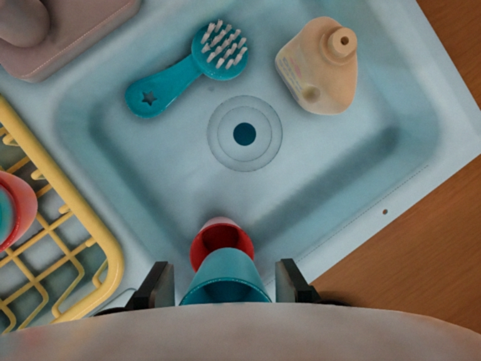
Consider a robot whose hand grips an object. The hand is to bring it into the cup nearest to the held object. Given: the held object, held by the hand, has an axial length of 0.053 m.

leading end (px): (227, 275)
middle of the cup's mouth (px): (222, 254)
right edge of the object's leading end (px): (256, 272)
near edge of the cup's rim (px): (218, 225)
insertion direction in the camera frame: [-0.08, -0.08, 0.99]
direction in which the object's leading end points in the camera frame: [-0.02, -0.13, 0.99]
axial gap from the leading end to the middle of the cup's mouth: 0.0381 m
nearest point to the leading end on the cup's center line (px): (224, 274)
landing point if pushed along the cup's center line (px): (225, 255)
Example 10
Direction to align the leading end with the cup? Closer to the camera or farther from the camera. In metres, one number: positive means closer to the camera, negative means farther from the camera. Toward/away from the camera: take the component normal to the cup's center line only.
+0.0004
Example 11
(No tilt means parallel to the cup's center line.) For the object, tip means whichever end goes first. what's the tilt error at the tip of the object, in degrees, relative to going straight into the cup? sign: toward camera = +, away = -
+3°
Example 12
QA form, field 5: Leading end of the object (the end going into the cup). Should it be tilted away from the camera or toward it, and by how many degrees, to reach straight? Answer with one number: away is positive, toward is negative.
3°
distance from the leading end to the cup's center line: 0.0020 m
